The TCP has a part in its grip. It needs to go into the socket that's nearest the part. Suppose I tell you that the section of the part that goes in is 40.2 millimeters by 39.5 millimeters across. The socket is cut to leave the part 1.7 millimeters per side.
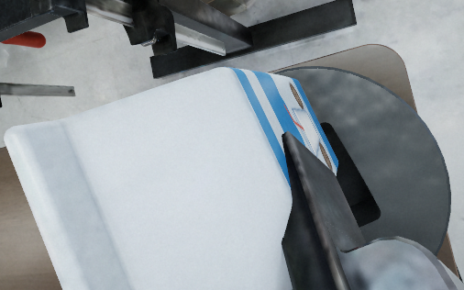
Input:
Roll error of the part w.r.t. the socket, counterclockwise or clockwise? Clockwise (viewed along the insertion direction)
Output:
clockwise

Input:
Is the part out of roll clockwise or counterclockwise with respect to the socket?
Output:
clockwise

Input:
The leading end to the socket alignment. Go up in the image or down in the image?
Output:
down

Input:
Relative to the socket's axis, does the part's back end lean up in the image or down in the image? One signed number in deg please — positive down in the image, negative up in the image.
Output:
+1.1

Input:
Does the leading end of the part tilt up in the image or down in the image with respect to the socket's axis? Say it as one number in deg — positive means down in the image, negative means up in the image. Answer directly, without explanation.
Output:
-1.1

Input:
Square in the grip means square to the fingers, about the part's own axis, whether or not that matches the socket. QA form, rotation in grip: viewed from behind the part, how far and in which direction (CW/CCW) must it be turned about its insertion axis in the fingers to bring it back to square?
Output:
7.8° CCW

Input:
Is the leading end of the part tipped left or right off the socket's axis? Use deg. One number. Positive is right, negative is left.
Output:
-0.7
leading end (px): (276, 139)
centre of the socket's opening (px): (308, 188)
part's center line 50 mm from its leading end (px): (234, 166)
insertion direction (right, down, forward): [0.35, -0.04, 0.93]
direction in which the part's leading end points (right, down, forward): [0.34, -0.06, 0.94]
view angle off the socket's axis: 18.1°
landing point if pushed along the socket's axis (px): (278, 138)
